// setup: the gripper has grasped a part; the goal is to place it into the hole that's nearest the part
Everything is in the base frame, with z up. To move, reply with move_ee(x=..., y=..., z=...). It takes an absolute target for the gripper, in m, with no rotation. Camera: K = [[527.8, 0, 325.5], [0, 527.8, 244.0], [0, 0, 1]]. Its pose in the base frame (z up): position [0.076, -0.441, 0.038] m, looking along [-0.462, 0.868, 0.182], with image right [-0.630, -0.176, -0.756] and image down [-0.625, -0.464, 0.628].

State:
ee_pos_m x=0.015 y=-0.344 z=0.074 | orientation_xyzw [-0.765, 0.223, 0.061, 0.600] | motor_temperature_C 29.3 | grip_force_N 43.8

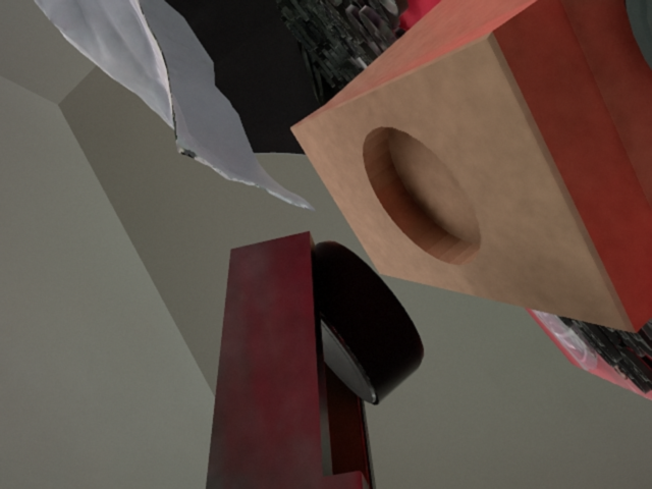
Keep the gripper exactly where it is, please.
move_ee(x=0.015, y=-0.344, z=0.074)

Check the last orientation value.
[-0.765, 0.223, 0.061, 0.600]
